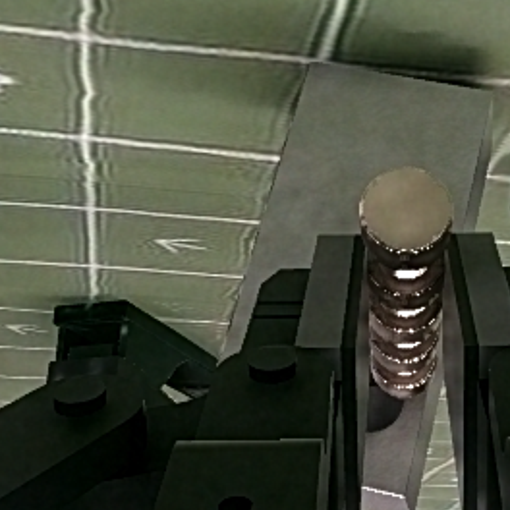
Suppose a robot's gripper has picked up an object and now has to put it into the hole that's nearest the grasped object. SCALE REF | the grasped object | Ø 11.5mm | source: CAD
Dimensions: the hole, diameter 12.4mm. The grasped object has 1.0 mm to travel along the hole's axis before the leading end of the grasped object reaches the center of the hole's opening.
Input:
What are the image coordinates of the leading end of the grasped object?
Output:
x=403, y=378
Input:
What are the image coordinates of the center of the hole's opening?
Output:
x=370, y=398
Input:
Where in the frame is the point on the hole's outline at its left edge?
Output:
x=337, y=398
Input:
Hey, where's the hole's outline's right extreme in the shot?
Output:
x=404, y=397
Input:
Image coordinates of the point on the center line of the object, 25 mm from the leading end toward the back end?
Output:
x=404, y=338
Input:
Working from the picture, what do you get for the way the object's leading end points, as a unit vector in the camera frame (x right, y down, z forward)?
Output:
[0.01, 0.47, 0.88]
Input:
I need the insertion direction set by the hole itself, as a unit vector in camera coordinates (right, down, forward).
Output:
[0.07, 0.46, 0.89]
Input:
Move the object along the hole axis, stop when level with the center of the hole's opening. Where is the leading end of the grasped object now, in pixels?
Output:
x=404, y=380
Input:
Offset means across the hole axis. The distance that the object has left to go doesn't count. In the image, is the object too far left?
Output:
No
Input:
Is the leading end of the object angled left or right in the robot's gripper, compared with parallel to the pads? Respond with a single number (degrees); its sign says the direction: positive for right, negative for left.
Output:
0
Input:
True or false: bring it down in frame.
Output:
True
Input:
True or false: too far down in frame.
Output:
False
